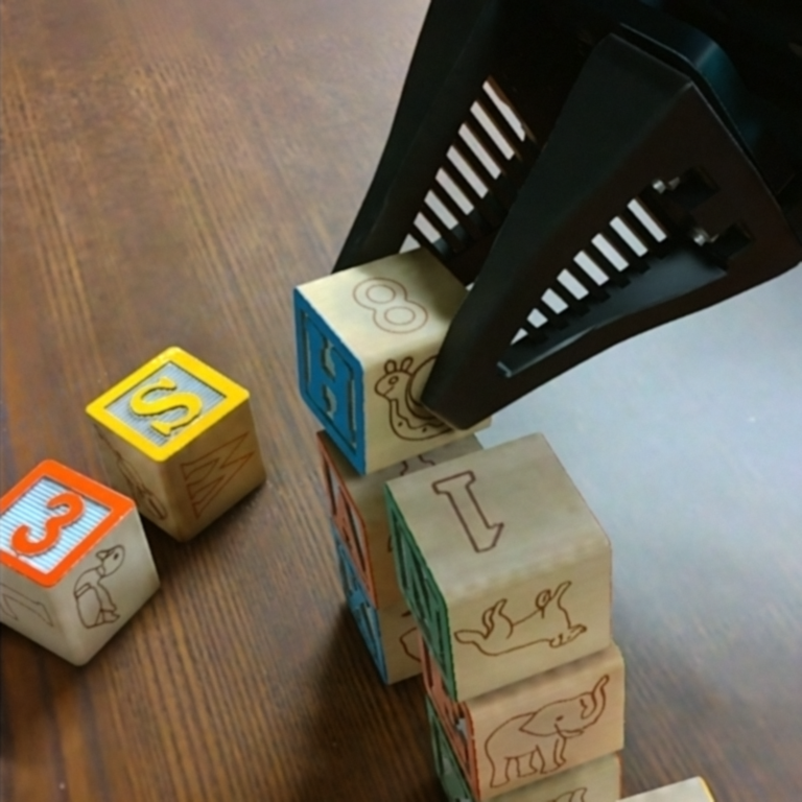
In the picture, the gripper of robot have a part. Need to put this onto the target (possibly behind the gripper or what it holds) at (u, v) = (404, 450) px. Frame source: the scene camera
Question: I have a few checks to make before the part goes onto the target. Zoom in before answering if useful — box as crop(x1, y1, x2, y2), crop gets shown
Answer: crop(210, 260, 580, 630)
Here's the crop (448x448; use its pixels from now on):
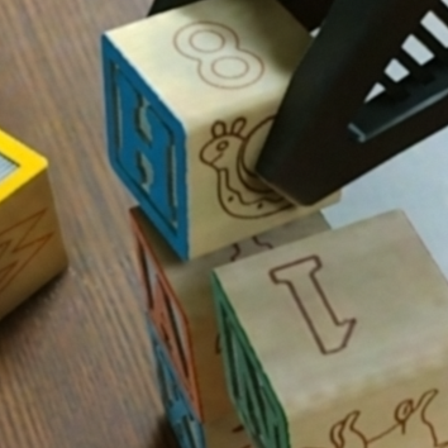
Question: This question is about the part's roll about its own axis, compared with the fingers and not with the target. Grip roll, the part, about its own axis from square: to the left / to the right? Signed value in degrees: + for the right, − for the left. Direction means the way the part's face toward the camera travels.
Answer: -5
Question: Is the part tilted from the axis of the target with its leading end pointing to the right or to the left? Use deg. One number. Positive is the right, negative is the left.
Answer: -5
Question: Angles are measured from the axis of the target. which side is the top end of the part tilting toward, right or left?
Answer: right
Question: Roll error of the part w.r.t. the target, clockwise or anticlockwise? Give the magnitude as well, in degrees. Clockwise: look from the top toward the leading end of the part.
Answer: Anticlockwise, 8°
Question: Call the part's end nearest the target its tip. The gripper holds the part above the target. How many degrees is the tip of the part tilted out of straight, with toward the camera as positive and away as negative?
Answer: +3°
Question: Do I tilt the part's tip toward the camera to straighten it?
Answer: No.
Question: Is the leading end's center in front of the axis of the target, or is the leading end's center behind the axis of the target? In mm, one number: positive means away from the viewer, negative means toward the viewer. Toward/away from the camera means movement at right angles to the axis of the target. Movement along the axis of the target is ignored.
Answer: +8
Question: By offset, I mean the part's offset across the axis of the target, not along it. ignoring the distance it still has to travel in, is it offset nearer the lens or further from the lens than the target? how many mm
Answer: further from the lens, 8 mm
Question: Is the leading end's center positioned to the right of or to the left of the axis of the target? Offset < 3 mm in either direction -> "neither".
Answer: neither
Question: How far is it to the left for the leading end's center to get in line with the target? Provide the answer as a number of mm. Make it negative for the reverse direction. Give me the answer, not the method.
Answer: -1
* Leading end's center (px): (223, 186)
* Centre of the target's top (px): (236, 230)
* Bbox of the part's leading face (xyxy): [107, 113, 341, 266]
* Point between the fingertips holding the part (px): (219, 132)
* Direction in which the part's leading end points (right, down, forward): [0.00, 0.76, 0.65]
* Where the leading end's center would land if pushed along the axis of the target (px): (224, 198)
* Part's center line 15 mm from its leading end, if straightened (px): (214, 122)
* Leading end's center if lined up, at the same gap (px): (234, 218)
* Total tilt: 6°
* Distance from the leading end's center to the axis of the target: 8 mm
